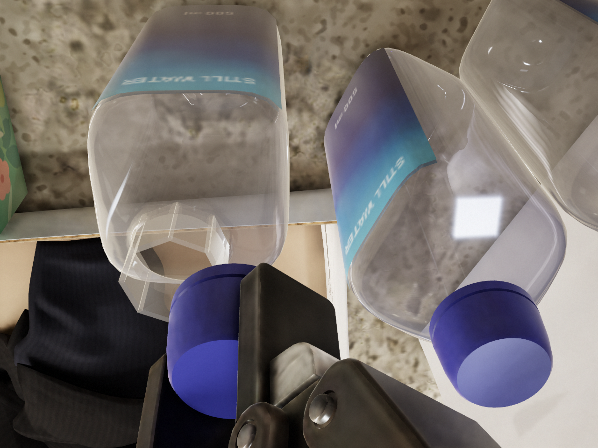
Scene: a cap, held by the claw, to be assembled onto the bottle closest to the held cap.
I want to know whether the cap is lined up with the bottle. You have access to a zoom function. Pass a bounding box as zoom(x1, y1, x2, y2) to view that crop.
zoom(90, 80, 450, 440)
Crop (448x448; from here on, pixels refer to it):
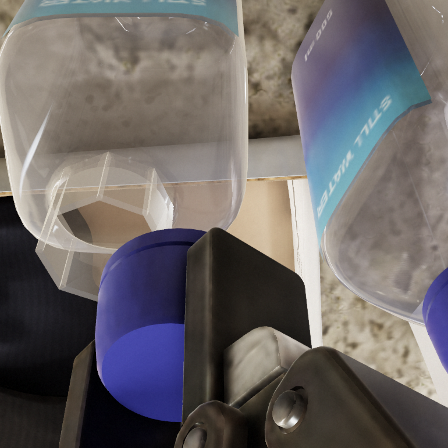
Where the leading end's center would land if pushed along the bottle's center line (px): (185, 263)
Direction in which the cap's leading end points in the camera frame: [0.00, -0.59, 0.81]
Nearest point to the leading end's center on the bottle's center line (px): (98, 275)
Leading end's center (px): (183, 288)
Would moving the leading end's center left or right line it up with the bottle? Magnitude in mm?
Left, 16.3 mm
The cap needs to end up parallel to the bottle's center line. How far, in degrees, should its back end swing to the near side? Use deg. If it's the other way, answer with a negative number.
6.9
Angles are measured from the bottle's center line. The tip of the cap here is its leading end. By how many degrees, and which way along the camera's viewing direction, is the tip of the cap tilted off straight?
6.9° toward the camera
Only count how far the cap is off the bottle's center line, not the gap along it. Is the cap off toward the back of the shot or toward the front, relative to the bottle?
Toward the back
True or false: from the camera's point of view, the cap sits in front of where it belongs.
False
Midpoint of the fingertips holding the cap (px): (184, 316)
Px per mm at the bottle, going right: 5.1
